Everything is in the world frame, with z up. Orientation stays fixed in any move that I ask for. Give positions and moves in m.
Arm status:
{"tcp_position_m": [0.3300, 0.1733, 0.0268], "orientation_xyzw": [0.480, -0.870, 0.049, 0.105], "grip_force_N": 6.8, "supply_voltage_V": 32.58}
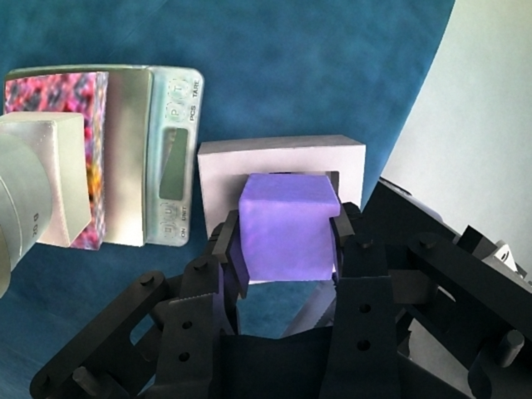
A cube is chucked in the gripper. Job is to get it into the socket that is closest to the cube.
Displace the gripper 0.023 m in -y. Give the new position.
[0.3300, 0.1503, 0.0268]

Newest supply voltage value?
32.58 V
